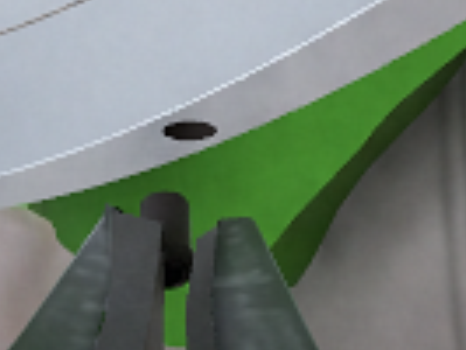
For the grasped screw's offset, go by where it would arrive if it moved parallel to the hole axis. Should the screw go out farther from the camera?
No
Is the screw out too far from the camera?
Yes
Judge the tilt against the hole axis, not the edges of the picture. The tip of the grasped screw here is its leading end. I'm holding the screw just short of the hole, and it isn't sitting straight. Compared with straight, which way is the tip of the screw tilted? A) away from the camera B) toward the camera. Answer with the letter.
A
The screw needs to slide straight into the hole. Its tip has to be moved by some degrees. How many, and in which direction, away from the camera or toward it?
20 degrees, toward the camera.
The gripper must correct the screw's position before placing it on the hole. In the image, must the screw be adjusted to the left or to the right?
To the right
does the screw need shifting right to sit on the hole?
yes
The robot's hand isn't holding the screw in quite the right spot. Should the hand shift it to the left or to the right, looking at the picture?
It should shift it to the right.
